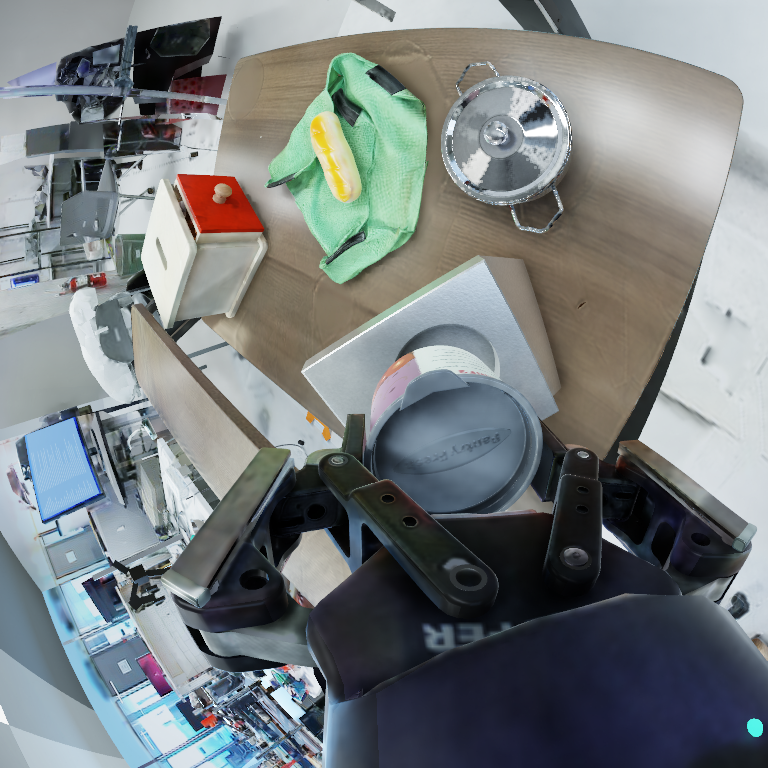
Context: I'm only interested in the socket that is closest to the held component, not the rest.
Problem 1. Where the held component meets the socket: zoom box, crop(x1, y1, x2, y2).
crop(250, 240, 560, 550)
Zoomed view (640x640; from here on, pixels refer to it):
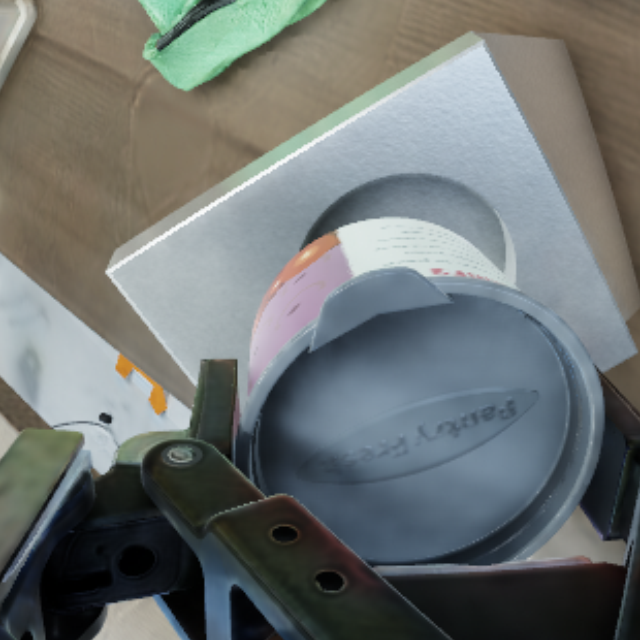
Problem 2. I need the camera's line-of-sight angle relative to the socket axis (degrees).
26 degrees
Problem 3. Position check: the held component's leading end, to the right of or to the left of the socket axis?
left
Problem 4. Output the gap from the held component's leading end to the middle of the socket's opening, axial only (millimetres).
46.5 mm
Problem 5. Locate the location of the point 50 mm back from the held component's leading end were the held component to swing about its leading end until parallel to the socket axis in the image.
(414, 477)
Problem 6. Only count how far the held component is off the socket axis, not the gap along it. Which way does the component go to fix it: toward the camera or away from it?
Away from the camera, 8.7 mm.
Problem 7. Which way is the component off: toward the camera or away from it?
Toward the camera, 8.7 mm.
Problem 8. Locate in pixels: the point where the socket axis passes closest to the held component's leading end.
(434, 363)
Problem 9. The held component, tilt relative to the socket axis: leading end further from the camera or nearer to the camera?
further
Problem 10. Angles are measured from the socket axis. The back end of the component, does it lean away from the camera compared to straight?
No
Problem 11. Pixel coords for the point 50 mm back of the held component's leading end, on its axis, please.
(425, 457)
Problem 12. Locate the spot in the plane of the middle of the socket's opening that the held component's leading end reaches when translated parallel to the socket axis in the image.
(364, 266)
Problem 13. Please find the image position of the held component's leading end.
(383, 344)
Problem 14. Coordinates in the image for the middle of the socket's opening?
(406, 282)
